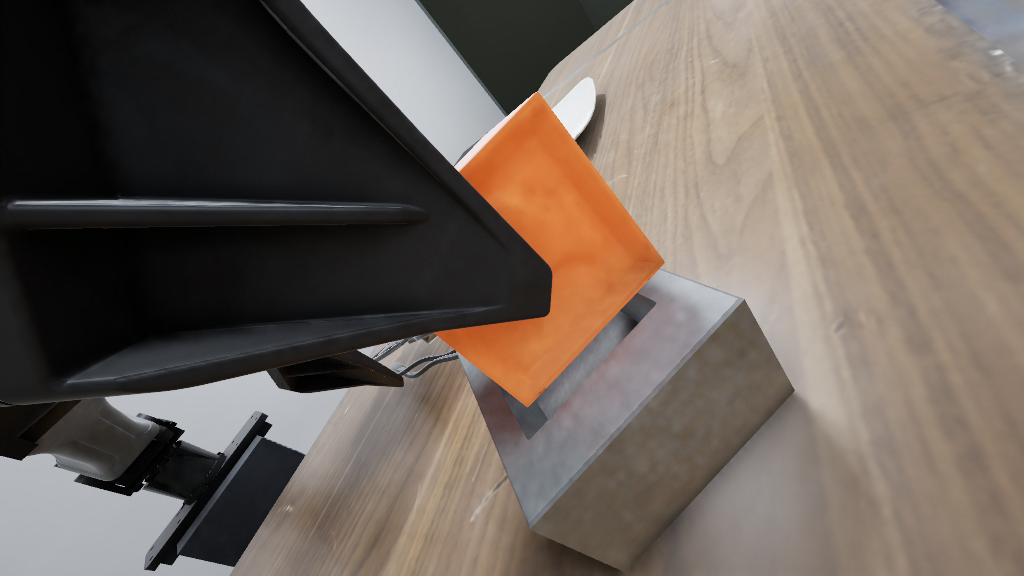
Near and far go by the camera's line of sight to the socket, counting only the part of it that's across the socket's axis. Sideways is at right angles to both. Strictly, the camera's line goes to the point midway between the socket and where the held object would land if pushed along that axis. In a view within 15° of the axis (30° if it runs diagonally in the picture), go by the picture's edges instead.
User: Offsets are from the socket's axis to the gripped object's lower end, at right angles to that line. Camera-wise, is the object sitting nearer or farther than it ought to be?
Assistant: nearer

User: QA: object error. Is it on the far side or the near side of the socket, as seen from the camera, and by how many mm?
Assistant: Near side, 4 mm

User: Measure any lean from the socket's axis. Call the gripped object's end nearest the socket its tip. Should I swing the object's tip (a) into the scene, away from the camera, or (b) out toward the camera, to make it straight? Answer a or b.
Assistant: a

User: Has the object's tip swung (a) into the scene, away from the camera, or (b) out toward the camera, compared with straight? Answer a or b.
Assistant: b

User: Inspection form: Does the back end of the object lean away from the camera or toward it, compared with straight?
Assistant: The back end leans 6° away from the camera.

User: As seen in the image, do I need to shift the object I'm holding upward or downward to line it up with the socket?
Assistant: downward

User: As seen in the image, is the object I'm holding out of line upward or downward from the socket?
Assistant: upward

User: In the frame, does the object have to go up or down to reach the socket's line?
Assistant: It has to go down in the frame.
